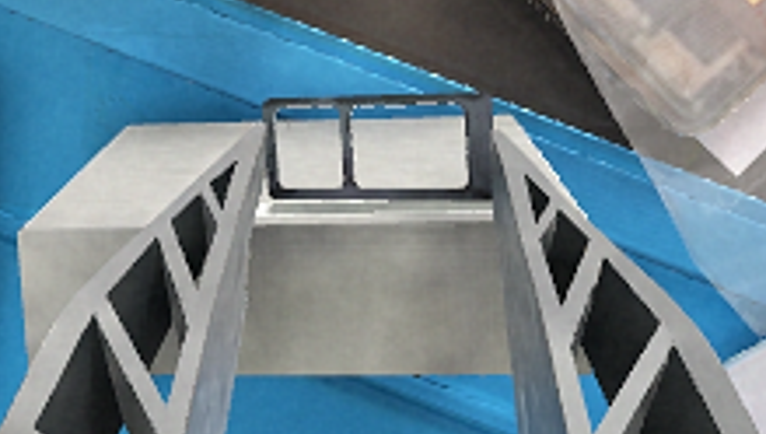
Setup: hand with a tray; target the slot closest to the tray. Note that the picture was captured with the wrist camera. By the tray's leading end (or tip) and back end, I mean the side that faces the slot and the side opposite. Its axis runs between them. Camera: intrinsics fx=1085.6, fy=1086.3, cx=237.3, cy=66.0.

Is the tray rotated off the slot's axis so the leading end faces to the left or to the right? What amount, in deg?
0°
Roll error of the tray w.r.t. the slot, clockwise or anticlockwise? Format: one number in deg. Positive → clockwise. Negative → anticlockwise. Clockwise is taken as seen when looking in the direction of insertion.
2
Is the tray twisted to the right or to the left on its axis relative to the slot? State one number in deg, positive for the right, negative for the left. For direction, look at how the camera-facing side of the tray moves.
-2
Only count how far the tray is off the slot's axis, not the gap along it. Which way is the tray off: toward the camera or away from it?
Toward the camera, 18.1 mm.
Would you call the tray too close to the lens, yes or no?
Yes
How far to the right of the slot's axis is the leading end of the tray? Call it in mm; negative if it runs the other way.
-0.3
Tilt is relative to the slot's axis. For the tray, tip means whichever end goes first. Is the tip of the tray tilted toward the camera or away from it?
toward
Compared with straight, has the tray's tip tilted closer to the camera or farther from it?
Closer to the camera.
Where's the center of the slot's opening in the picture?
[383, 206]
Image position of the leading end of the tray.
[381, 203]
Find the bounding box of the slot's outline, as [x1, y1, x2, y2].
[264, 199, 506, 214]
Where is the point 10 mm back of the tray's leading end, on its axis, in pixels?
[378, 128]
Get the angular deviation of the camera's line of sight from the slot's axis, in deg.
74°
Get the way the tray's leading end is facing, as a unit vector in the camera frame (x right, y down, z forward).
[0.02, 0.99, -0.10]
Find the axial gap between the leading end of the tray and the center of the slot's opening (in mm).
5.7 mm
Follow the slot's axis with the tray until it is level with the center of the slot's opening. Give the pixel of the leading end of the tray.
[382, 243]
